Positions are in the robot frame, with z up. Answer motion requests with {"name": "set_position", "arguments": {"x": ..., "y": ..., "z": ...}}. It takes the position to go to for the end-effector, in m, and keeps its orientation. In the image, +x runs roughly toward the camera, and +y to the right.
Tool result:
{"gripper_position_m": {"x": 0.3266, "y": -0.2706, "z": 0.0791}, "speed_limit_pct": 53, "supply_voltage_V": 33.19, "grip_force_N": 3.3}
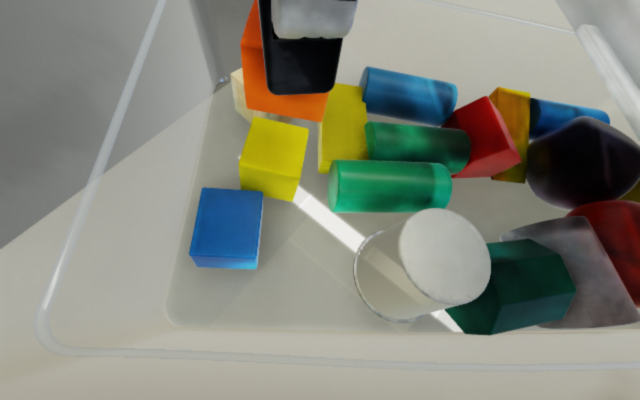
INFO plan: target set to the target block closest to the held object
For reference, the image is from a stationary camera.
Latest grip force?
3.3 N
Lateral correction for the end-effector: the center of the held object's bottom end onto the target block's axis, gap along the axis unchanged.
{"name": "set_position", "arguments": {"x": 0.3350, "y": -0.2741, "z": 0.0791}}
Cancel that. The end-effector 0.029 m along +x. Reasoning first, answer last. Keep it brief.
Now at {"x": 0.3266, "y": -0.2706, "z": 0.0791}
Move by {"x": 0.0290, "y": 0.0000, "z": 0.0000}
x: 0.3266 + 0.0290 = 0.3556
y: -0.2706 + 0.0000 = -0.2706
z: 0.0791 + 0.0000 = 0.0791
=> {"name": "set_position", "arguments": {"x": 0.3556, "y": -0.2706, "z": 0.0791}}
